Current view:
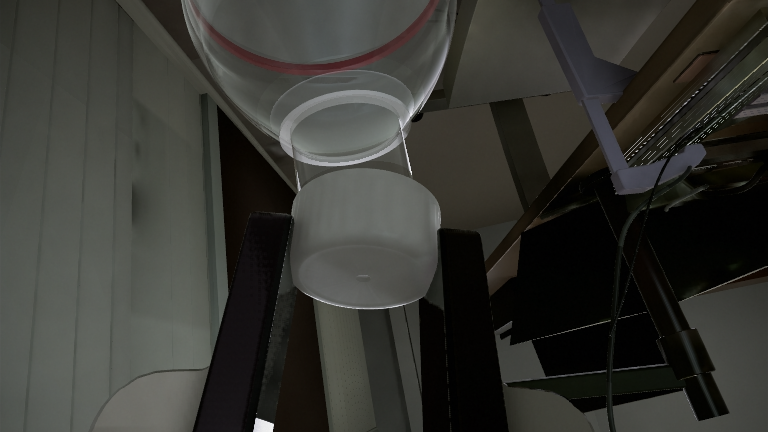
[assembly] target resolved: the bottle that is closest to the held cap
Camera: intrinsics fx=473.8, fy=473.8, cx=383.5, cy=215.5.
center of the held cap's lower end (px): [366, 217]
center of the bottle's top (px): [346, 135]
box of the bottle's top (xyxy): [279, 95, 411, 167]
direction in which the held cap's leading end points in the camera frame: [0.02, -0.81, 0.58]
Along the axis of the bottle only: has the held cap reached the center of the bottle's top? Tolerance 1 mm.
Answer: no
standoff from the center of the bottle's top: 22.0 mm
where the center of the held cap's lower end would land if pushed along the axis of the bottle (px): [348, 117]
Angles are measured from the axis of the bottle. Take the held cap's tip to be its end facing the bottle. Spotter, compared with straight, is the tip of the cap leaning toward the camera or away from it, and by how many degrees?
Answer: Away from the camera, 15°
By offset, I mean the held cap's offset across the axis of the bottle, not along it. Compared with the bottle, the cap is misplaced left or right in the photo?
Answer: Right
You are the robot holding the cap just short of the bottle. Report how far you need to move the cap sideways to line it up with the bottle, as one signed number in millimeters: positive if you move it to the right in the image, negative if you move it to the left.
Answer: -1.1 mm
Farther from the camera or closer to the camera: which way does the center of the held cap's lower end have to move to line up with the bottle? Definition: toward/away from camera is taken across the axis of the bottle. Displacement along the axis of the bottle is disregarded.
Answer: farther
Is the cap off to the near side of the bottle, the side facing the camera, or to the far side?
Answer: near
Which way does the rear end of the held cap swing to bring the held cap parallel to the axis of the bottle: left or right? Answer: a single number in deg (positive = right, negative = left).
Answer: 11
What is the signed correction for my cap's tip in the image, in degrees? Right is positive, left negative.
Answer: -11°
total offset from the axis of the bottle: 7.0 mm
